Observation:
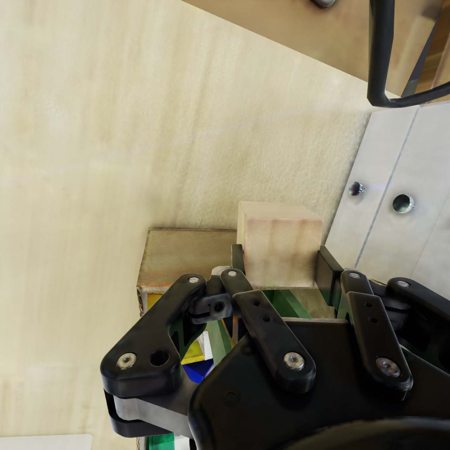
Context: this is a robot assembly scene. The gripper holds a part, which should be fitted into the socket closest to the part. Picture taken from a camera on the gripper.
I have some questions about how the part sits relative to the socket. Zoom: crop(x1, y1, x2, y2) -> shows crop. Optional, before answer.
crop(160, 190, 350, 380)
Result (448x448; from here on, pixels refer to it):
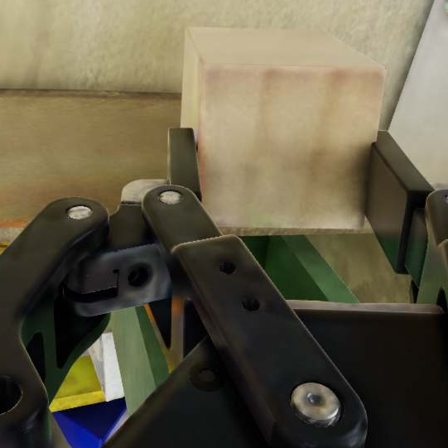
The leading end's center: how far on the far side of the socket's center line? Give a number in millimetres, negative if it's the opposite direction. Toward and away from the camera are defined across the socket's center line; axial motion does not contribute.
5
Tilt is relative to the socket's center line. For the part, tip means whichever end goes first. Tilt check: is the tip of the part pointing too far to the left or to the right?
right
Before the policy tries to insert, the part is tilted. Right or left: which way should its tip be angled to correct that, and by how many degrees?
Left, 3 degrees
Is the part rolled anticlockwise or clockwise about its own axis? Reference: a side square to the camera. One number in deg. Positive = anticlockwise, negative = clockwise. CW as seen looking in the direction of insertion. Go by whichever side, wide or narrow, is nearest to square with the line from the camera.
14
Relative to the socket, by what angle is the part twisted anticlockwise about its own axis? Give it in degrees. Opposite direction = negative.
-10
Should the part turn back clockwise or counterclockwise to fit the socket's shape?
counterclockwise
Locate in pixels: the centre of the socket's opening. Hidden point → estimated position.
(232, 268)
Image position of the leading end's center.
(259, 187)
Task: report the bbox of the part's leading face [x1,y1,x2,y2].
[178, 154, 364, 230]
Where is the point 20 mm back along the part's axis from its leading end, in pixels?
(265, 127)
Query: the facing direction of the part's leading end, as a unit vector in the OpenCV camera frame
[-0.03, 0.96, 0.27]
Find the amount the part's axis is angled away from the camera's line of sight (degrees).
65
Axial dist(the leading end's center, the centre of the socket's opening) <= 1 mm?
no
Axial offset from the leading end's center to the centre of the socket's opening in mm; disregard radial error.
28 mm
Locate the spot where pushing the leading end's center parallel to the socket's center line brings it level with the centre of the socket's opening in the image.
(247, 263)
